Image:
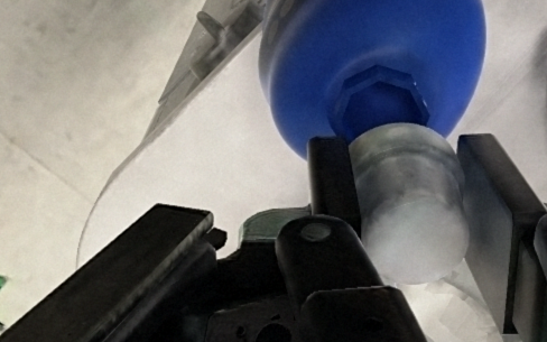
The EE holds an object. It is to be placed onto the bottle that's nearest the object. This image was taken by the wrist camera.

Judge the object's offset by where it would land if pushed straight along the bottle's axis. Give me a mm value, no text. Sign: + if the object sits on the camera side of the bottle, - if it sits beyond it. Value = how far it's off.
-8.4

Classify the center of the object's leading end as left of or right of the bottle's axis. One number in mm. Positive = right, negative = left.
0.6

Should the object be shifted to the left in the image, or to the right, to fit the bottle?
It should be shifted to the left.

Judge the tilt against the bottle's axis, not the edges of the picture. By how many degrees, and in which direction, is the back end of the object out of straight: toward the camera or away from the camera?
6°, away from the camera

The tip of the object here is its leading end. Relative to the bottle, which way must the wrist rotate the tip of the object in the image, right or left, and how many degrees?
Right, 3 degrees

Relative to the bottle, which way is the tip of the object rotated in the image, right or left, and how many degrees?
Left, 3 degrees
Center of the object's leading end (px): (396, 176)
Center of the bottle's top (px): (381, 119)
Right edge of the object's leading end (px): (458, 162)
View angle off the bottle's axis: 22 deg
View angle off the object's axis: 31 deg
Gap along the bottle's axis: 10.3 mm
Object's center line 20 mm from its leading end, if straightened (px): (406, 223)
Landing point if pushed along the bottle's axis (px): (392, 155)
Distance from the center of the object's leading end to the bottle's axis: 8.4 mm
